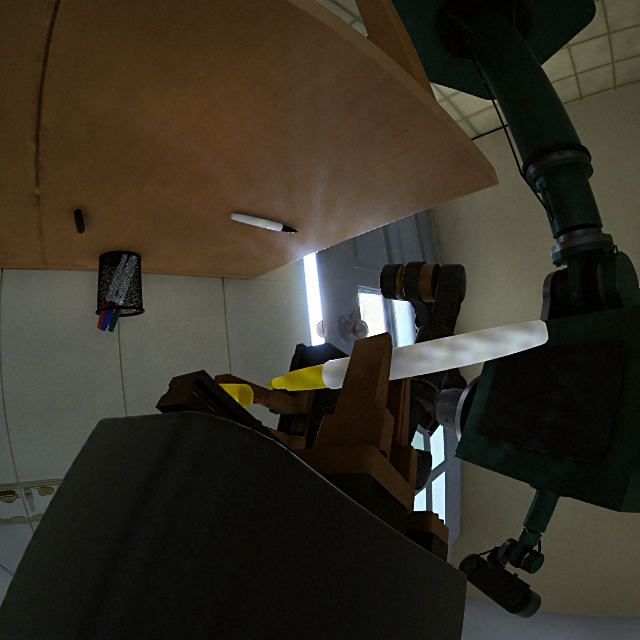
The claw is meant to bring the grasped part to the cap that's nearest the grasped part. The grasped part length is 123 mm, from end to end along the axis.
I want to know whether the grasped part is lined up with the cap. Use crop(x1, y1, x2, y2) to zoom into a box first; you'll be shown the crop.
crop(190, 290, 350, 450)
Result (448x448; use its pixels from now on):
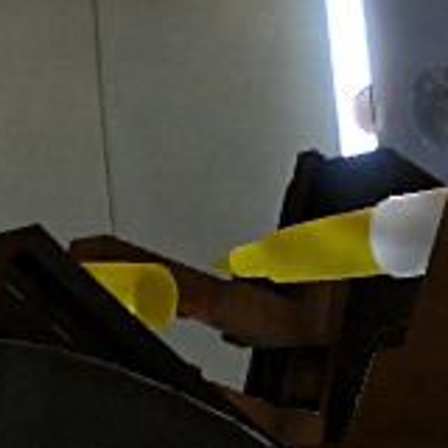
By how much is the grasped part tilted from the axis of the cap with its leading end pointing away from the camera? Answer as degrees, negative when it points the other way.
3
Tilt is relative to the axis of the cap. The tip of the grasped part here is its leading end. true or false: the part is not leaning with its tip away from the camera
false
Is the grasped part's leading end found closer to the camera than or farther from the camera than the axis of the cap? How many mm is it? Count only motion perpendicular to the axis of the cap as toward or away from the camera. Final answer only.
11.3 mm closer
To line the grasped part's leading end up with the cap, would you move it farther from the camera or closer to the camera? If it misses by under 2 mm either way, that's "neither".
farther
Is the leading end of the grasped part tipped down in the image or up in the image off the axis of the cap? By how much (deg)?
5° down
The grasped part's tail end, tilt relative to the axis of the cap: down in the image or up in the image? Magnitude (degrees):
5° up
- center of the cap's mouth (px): (155, 296)
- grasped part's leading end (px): (214, 265)
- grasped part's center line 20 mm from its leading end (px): (305, 252)
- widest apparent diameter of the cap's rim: 58 px
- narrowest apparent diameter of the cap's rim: 39 px
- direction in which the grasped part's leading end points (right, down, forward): [-0.83, 0.23, 0.52]
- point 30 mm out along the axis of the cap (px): (279, 298)
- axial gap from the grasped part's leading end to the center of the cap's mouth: 24.4 mm
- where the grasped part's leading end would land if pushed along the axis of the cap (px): (115, 266)
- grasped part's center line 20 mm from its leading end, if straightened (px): (310, 264)
